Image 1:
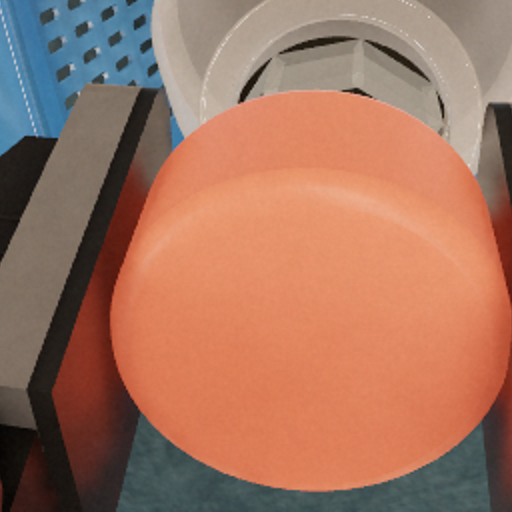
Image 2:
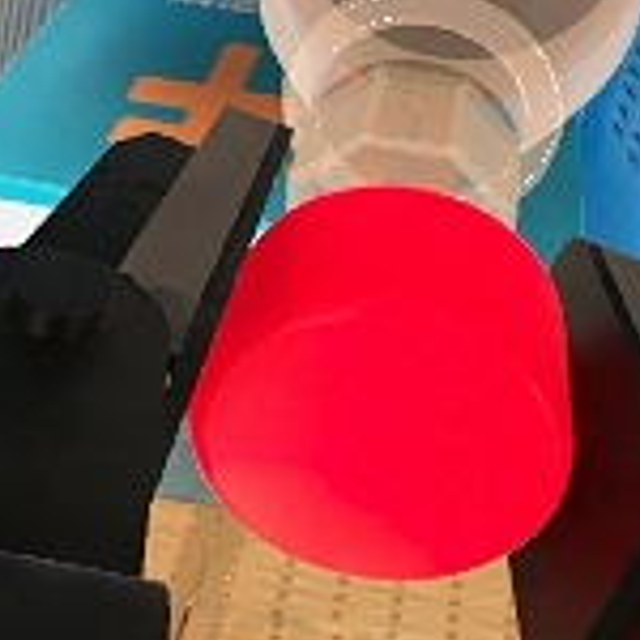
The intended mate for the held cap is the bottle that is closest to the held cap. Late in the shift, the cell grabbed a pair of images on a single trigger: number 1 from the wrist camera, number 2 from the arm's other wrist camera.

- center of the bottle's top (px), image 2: [395, 232]
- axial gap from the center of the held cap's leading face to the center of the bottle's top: 11.3 mm
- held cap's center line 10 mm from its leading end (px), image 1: [312, 307]
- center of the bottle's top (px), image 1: [337, 191]
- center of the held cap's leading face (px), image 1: [316, 240]
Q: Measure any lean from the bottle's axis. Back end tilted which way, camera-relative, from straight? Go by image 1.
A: Away from the camera.
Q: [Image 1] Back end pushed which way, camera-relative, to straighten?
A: Toward the camera.
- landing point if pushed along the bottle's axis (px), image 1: [321, 190]
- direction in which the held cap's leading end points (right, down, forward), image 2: [0.12, -0.46, 0.88]
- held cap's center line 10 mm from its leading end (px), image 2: [383, 397]
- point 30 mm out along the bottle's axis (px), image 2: [344, 491]
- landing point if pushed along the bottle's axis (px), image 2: [410, 237]
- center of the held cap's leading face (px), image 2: [396, 318]
